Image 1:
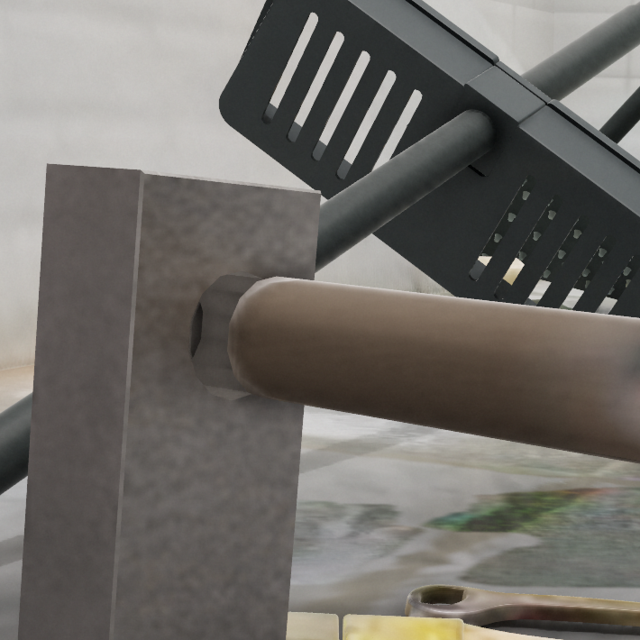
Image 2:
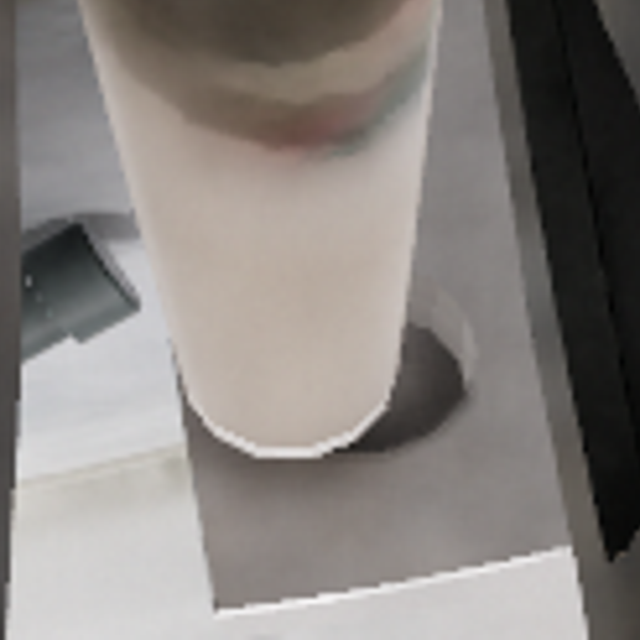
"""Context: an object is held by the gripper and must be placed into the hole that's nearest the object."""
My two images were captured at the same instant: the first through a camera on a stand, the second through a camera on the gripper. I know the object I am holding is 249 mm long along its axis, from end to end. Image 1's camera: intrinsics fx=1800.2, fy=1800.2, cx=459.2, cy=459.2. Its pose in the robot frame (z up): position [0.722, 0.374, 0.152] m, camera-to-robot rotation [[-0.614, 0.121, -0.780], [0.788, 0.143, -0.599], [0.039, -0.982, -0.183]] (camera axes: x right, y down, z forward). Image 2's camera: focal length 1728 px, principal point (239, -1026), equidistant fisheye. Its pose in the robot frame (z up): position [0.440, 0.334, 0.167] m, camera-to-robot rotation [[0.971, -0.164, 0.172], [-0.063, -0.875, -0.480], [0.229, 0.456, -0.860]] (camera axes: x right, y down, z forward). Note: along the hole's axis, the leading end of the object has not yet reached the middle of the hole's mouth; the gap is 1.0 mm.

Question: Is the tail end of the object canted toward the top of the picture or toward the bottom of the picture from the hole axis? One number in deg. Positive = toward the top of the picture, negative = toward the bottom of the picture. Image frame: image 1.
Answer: 0

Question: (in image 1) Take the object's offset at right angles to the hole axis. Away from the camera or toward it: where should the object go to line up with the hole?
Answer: Toward it

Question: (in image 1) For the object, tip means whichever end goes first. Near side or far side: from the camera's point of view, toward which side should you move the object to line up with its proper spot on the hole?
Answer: Near side

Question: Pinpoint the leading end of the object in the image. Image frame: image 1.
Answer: (270, 337)

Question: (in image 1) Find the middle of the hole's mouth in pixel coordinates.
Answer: (237, 335)

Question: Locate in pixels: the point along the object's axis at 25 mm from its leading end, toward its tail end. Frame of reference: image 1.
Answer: (359, 349)

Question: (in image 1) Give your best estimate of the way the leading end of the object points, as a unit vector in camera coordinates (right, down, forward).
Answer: [-0.79, -0.14, 0.59]

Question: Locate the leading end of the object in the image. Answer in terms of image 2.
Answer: (289, 365)

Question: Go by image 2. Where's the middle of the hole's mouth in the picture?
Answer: (363, 356)

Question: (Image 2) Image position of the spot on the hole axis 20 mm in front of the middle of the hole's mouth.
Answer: (362, 313)

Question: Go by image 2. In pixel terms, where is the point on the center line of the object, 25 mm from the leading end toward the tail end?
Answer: (279, 312)

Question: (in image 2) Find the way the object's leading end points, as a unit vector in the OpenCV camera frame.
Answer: [0.07, 0.87, 0.48]

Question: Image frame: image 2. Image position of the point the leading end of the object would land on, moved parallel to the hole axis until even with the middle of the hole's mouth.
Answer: (290, 367)

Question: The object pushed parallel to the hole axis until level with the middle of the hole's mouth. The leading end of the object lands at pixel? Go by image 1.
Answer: (266, 337)

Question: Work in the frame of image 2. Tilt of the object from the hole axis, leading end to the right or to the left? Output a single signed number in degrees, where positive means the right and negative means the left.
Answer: 0

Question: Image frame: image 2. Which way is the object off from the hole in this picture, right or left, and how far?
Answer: Left, 9 mm
